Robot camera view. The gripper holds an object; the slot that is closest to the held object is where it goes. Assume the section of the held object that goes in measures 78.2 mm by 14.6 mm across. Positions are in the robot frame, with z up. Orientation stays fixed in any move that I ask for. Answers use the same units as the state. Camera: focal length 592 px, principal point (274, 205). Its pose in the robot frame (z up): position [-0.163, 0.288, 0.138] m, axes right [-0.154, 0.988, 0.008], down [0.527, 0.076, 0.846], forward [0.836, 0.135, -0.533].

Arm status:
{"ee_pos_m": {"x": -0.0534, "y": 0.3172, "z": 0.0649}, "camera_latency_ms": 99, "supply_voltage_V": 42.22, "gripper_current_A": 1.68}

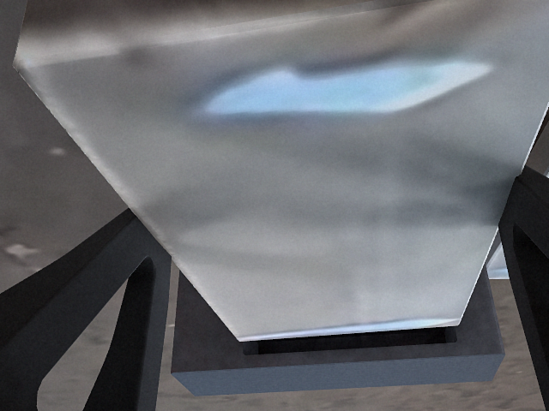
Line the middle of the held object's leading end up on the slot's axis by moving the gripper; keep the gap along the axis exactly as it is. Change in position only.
{"x": 0.0000, "y": 0.0001, "z": 0.0005}

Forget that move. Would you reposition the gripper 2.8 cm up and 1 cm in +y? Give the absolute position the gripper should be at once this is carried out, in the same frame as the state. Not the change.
{"x": -0.0534, "y": 0.3272, "z": 0.0929}

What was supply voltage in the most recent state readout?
42.22 V
